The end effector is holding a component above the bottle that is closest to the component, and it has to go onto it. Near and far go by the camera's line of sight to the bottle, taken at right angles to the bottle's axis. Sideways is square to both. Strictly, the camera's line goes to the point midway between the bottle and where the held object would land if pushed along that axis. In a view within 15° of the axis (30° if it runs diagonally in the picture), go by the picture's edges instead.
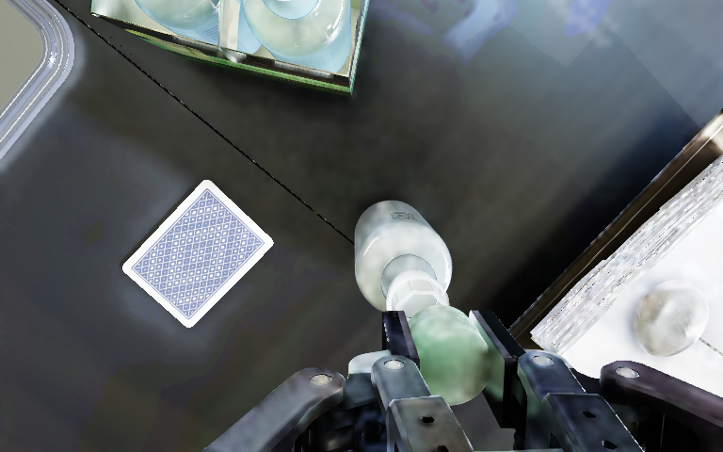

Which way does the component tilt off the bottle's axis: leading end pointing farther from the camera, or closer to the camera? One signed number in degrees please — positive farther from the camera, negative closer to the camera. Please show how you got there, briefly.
If it were straight, the component would be seen about 25° from end-on
It's seen about 27° from end-on
Its tail end leans 27 - 25 = 2° farther from the camera, so its leading end points closer to the camera
=> -2
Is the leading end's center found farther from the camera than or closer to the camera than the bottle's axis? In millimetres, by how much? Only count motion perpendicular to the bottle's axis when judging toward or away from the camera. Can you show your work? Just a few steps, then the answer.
Leading end at [438, 340], bottle at [421, 316]
Gap along the axis ≈ 14.8 mm
Pushed straight on, it lands at [431, 323]
Its miss has a component of 10.6 px farther from the camera
Scale that way ≈ 2.6 px/mm
Offset = 10.6 / 2.6 = 4.1 mm
=> 4.1 mm farther
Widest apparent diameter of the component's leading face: 75 px
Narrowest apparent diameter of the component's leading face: 68 px
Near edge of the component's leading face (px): [425, 307]
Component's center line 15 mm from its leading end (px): [448, 361]
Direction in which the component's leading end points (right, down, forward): [-0.05, -0.20, 0.98]
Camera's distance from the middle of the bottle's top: 18.3 cm
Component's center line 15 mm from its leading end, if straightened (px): [446, 359]
